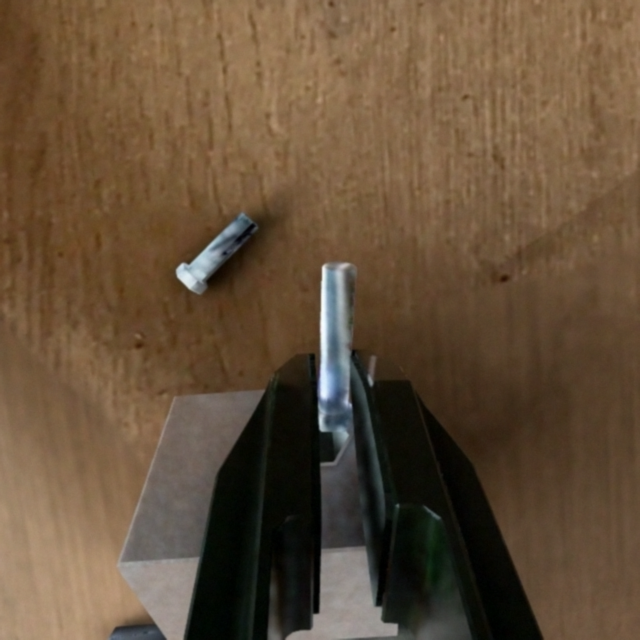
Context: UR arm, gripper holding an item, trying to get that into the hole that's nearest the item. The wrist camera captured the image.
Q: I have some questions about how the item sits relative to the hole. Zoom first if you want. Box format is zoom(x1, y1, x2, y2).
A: zoom(160, 170, 460, 470)
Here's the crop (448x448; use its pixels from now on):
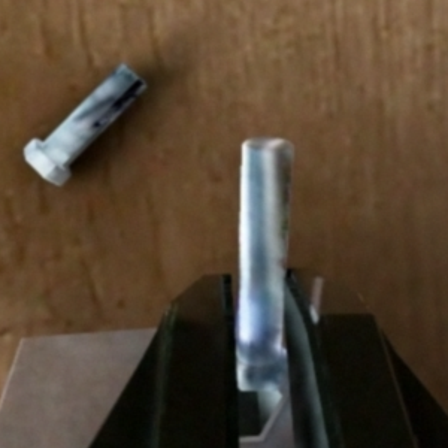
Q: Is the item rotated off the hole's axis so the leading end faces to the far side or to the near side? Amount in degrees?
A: 12 degrees to the near side
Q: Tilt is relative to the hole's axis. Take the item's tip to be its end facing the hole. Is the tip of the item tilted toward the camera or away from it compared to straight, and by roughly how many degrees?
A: Toward the camera, 12°
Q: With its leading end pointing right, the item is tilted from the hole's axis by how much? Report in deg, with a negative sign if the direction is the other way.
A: -7
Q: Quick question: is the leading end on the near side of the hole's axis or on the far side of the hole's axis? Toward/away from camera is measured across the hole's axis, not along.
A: far side
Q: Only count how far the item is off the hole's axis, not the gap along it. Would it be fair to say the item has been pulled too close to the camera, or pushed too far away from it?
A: pushed
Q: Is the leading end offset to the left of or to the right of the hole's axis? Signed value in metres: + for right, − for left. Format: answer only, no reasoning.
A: +0.005
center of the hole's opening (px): (231, 399)
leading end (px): (257, 374)
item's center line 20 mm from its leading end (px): (262, 269)
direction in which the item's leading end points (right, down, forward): [-0.03, 0.92, 0.39]
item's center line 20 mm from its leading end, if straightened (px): (249, 285)
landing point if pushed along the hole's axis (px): (258, 384)
